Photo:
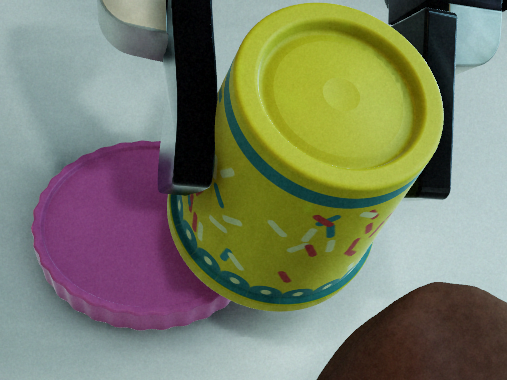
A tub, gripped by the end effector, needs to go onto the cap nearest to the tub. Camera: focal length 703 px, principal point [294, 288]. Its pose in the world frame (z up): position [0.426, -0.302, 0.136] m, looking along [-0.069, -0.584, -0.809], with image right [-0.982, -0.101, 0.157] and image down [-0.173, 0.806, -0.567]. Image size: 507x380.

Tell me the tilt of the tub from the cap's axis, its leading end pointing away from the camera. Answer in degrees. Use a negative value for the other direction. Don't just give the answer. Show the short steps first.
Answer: Leading end at [271, 214]
30 mm back along its center line: [312, 144]
If it were straight, that would be at [292, 112]
The difference has a component of 25.1 px closer to the camera
At about 3.64 px/mm, that's 25.1 / 3.64 = 6.9 mm
Its back end leans asin(6.9 / 30) = 13° that way, so its leading end points farther from the camera
So: +13
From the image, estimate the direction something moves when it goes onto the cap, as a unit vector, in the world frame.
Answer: [0.00, 0.00, -1.00]
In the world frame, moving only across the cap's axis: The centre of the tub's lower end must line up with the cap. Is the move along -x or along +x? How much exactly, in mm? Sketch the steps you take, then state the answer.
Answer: Move right ≈ -27.0 mm, along [-1.00, -0.10, 0.00]
Move farther from the camera ≈ 2.3 mm, along [0.10, -1.00, 0.00]
x: -27.0 × -1.0 + 2.3 × 0.1 = 27.2 mm
So: +x, 27.2 mm
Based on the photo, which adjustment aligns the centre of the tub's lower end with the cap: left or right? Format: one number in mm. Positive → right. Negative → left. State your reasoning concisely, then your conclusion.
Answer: Leading end at [271, 214], cap at [151, 222]
Gap along the axis ≈ 9.8 mm
Pushed straight on, it lands at [266, 241]
Its miss has a component of 115.6 px right
Scale that way ≈ 4.28 px/mm
Offset = 115.6 / 4.28 = 27.0 mm
So: -27.0
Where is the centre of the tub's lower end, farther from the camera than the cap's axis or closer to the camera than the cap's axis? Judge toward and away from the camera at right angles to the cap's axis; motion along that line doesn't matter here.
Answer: closer
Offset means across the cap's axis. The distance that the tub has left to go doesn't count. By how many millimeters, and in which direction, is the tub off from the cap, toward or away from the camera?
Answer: 2.3 mm toward the camera
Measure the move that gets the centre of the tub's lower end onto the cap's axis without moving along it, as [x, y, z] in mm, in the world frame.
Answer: [27.1, 0.4, 0.0]
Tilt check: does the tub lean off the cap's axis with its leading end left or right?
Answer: left
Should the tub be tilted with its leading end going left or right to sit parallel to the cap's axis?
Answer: right
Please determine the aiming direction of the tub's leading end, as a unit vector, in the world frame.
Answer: [0.16, -0.22, -0.96]
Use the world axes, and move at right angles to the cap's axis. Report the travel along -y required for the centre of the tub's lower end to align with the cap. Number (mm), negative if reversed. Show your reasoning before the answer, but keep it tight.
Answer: Move right ≈ -27.0 mm, along [-1.00, -0.10, 0.00]
Move farther from the camera ≈ 2.3 mm, along [0.10, -1.00, 0.00]
y: -27.0 × -0.1 + 2.3 × -1.0 = 0.4 mm
So: -0.4
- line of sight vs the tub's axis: 30°
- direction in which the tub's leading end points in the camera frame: [-0.28, 0.34, 0.90]
